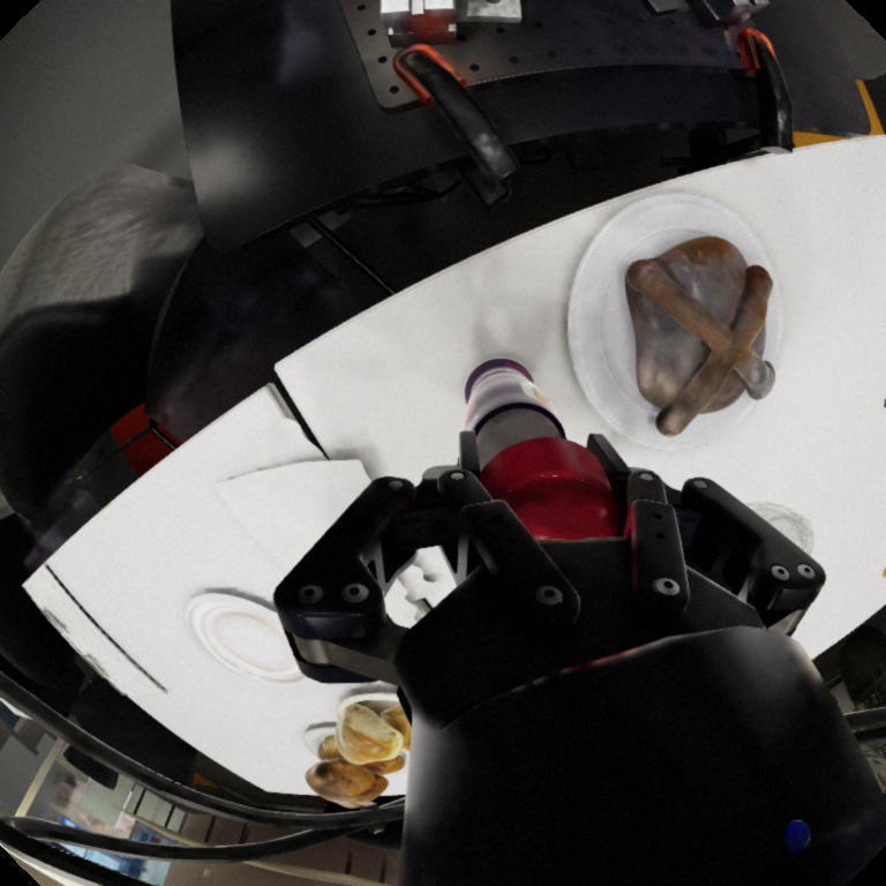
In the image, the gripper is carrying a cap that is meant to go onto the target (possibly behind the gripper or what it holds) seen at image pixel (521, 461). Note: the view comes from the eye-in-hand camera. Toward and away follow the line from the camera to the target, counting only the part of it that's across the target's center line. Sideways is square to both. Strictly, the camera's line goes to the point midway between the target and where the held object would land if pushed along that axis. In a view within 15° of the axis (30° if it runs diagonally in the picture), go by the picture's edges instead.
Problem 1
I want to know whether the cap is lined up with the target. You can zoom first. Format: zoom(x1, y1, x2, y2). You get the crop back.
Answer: zoom(420, 380, 630, 590)
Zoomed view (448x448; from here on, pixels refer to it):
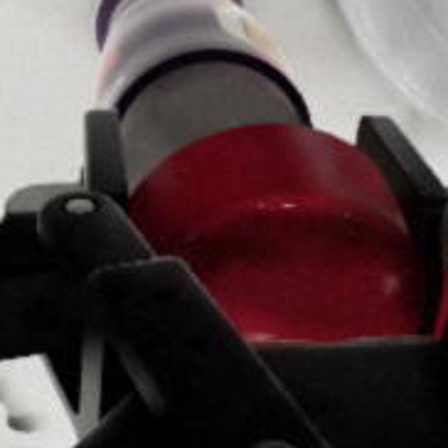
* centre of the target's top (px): [216, 174]
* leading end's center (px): [257, 247]
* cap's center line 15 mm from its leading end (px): [270, 305]
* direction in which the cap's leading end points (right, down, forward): [0.04, -0.52, 0.86]
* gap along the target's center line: 34.6 mm
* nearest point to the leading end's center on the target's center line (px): [241, 261]
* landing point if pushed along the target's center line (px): [228, 162]

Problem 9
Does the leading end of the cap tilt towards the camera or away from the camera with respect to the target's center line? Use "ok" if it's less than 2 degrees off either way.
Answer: towards

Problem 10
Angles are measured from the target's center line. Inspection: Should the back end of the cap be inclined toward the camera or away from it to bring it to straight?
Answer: The back end should be inclined 6.9° toward the camera.

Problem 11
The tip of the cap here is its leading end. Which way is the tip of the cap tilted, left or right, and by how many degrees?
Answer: Right, 2.6 degrees

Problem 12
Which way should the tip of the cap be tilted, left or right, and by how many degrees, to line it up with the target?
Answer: Left, 2.6 degrees

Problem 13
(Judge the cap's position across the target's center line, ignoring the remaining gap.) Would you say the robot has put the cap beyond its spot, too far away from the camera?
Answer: No

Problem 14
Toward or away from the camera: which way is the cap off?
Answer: Toward the camera

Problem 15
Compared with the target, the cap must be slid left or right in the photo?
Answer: Left

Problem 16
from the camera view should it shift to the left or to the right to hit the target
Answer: to the left
